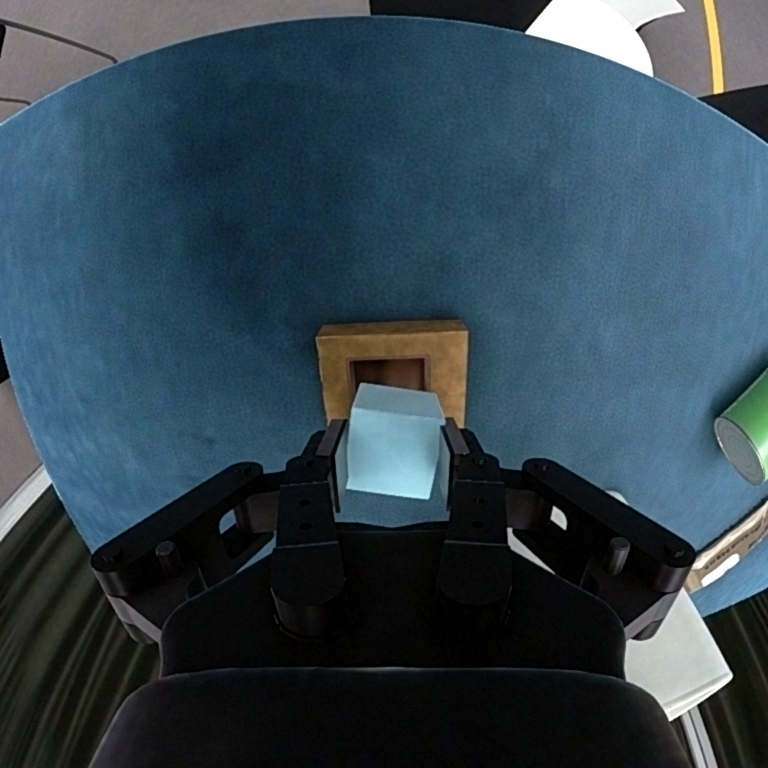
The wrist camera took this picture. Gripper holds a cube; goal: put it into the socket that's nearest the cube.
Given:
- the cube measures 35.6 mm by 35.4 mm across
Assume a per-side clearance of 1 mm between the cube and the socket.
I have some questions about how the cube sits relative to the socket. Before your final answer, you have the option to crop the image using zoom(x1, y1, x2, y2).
zoom(320, 320, 520, 520)
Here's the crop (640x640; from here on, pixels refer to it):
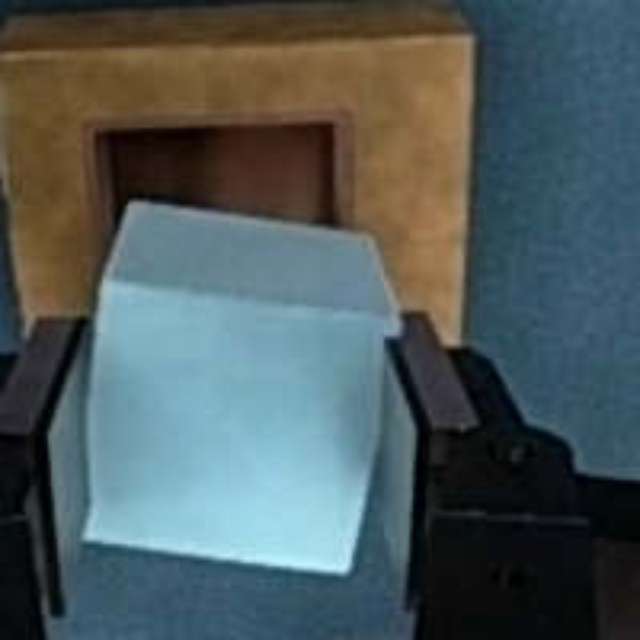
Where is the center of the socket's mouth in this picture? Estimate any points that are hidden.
(222, 236)
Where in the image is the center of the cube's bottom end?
(234, 329)
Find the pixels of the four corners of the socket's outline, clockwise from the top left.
(92, 130), (342, 120), (342, 333), (113, 341)
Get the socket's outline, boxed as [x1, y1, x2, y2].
[92, 120, 342, 341]
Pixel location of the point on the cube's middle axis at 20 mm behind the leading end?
(232, 382)
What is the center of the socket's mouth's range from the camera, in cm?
18.8 cm
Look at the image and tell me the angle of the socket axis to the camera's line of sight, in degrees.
27.2
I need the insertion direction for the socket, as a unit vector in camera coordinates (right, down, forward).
[0.02, -0.43, 0.90]
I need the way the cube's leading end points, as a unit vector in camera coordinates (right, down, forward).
[0.03, -0.26, 0.97]
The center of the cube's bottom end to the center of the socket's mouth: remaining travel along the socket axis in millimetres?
14.6 mm
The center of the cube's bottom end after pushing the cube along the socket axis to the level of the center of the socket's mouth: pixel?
(233, 281)
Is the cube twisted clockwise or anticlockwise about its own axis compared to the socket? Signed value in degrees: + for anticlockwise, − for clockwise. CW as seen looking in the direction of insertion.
-10.5
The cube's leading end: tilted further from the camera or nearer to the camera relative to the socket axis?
further
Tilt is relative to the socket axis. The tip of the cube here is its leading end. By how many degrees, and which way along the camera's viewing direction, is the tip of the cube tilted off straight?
10.7° away from the camera
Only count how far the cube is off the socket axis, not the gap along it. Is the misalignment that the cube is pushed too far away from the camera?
Yes
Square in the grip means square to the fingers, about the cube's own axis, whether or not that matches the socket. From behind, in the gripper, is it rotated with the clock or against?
with
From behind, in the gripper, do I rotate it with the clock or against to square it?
against
